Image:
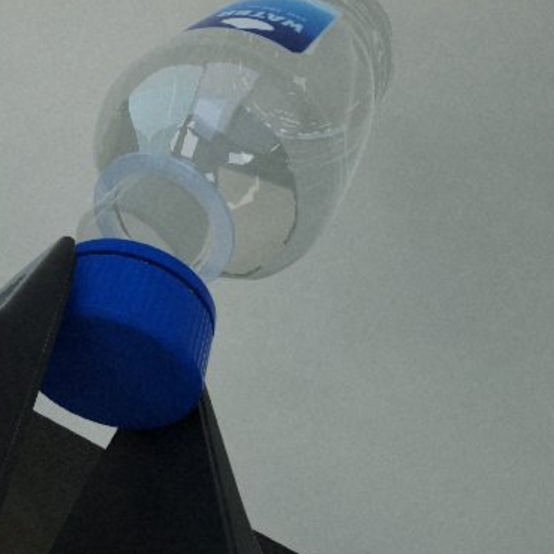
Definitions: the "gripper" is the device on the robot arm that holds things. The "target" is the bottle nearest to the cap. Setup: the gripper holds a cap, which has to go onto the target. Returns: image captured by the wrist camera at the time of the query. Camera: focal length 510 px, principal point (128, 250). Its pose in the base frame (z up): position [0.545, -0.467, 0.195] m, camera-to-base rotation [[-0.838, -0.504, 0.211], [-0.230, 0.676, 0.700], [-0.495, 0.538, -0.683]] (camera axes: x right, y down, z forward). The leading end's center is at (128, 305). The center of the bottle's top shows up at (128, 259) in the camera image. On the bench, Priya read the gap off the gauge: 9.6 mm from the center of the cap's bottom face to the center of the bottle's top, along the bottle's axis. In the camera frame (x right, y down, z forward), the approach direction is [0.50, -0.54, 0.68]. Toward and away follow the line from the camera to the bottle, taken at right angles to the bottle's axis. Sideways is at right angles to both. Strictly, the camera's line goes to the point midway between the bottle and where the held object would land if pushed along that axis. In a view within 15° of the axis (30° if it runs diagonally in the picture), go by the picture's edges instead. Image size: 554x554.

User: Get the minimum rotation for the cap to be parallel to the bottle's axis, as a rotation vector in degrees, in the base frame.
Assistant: [-1, 15, 0]

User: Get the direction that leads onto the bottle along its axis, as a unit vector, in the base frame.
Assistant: [0.00, 0.00, -1.00]

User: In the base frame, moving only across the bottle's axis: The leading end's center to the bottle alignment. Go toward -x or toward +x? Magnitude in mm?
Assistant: 5.6 mm +x

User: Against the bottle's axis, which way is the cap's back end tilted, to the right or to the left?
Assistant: Right

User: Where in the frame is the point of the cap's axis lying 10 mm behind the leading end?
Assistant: (112, 351)

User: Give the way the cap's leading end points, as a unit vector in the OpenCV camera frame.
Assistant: [0.25, -0.64, 0.73]

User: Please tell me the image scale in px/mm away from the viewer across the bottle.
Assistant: 3.6

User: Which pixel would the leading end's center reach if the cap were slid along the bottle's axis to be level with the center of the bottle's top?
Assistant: (154, 274)

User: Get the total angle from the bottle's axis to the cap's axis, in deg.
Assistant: 15
